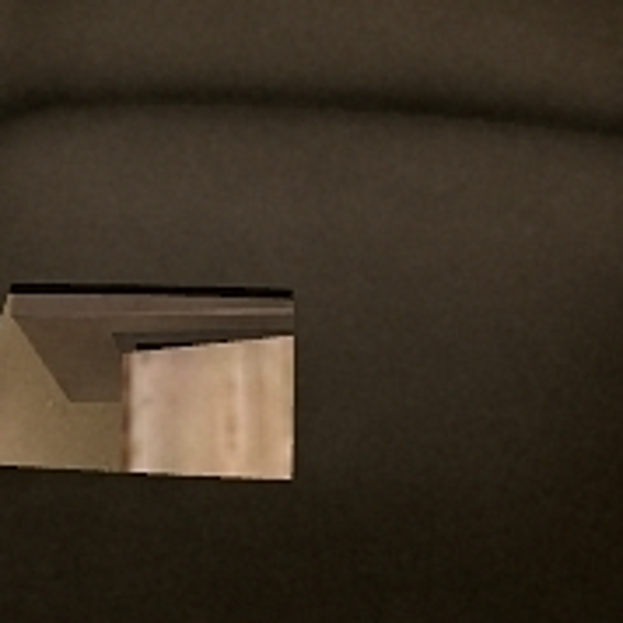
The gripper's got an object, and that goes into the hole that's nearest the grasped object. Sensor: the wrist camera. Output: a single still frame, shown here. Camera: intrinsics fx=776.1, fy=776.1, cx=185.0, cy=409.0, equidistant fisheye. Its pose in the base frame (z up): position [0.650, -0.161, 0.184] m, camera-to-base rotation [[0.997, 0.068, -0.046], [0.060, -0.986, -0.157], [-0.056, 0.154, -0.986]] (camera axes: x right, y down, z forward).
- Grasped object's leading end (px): x=257, y=371
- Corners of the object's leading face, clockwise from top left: x=122, y=353, x=366, y=329, x=372, y=386, x=172, y=403
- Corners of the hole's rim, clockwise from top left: x=111, y=332, x=372, y=328, x=344, y=389, x=134, y=392
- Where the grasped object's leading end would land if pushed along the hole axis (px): x=256, y=358
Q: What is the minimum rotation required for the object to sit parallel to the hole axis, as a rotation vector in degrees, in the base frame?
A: [0, 0, -1]
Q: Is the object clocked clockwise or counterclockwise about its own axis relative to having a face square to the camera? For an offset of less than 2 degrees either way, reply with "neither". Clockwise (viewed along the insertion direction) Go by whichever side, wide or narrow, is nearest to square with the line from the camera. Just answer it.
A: Counterclockwise
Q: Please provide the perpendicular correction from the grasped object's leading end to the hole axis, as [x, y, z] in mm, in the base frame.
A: [-3.2, -1.6, -2.8]
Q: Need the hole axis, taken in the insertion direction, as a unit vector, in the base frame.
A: [-0.08, 0.90, -0.42]
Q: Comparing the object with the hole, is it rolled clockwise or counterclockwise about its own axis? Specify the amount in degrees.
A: 12 degrees counterclockwise
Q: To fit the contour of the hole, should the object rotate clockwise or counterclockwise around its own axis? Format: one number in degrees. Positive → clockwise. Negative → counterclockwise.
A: 12
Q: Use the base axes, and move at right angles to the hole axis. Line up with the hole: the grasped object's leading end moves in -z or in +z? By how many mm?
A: Can't tell exactly from this view: somewhere between 4.0 mm -z and 6.0 mm +z. I'd look again from closer, or from another side.
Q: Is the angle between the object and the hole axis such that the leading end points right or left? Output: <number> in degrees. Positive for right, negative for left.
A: -1
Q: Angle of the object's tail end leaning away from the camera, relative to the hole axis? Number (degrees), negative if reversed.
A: 0
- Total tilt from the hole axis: 1 degree
